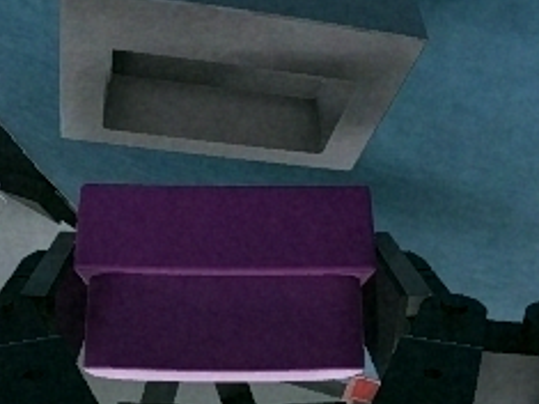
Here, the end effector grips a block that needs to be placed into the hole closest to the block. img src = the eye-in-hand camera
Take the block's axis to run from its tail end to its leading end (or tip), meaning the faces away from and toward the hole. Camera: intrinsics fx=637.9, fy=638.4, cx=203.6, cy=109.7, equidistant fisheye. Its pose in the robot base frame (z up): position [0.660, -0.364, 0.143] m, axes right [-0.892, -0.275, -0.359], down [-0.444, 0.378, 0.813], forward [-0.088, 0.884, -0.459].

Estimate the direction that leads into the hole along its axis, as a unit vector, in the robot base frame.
[0.27, 0.26, -0.93]

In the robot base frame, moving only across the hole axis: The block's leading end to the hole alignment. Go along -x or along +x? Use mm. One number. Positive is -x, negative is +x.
0.5

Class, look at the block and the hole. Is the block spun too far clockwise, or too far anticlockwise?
anticlockwise

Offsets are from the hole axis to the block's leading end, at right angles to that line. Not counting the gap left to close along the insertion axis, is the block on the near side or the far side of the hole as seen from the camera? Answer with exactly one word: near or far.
near

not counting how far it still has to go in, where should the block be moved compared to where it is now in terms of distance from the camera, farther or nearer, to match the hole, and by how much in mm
farther, 1.6 mm

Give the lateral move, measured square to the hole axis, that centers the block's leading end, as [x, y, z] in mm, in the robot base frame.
[-0.5, 1.5, 0.3]

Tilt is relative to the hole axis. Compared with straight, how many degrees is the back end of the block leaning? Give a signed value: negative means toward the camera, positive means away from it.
+10.7°

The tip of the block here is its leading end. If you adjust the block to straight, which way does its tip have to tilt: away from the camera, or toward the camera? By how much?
Away from the camera, 10.7 degrees

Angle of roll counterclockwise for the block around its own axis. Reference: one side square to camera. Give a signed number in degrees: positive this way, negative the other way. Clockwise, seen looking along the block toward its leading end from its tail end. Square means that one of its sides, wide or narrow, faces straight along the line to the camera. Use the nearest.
-1.2
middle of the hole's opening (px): (224, 106)
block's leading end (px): (224, 209)
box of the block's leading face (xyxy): [79, 182, 371, 229]
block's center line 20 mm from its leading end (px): (224, 293)
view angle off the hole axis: 50.5 degrees
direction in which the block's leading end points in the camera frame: [0.01, -0.88, 0.48]
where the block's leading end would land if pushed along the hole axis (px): (225, 102)
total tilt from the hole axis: 10.7 degrees
